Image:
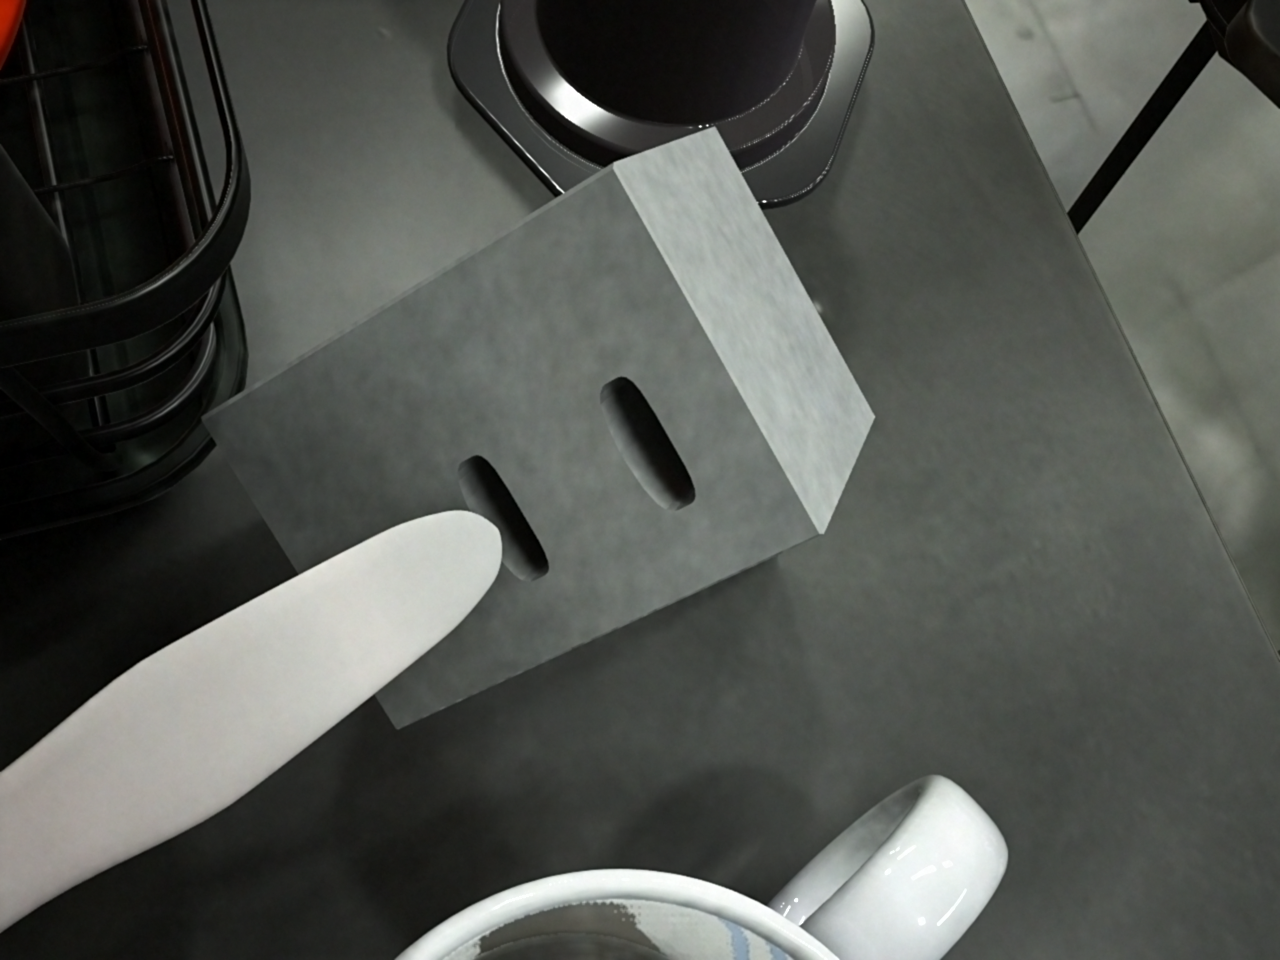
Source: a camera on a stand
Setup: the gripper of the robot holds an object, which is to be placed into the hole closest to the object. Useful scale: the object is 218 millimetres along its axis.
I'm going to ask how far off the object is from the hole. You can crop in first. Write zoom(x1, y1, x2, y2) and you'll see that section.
zoom(260, 280, 750, 770)
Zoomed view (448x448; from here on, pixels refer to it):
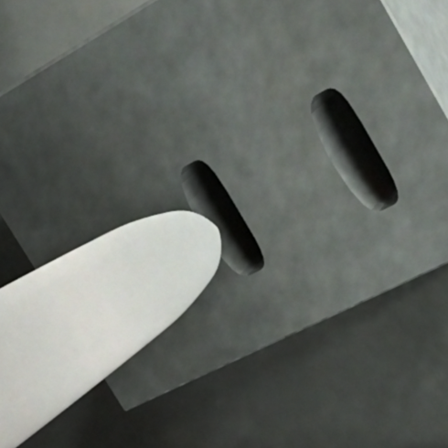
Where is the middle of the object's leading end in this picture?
[213, 231]
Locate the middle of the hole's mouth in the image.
[219, 219]
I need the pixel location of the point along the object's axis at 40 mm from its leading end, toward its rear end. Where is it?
[58, 334]
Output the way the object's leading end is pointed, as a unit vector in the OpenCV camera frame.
[0.34, -0.25, 0.91]
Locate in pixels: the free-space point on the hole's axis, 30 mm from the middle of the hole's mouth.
[138, 295]
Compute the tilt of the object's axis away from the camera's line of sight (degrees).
31°
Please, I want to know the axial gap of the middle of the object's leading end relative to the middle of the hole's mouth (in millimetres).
16 mm
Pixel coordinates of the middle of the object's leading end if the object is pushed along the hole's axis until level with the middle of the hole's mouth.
[251, 195]
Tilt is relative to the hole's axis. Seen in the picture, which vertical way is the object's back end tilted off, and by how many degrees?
Up, 3°
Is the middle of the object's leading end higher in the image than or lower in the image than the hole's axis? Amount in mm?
higher, 4 mm
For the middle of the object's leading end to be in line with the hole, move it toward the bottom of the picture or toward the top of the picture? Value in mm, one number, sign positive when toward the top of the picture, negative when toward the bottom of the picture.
-4
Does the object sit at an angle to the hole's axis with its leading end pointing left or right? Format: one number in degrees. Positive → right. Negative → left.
4
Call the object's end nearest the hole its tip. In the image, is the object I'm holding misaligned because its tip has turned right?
Yes
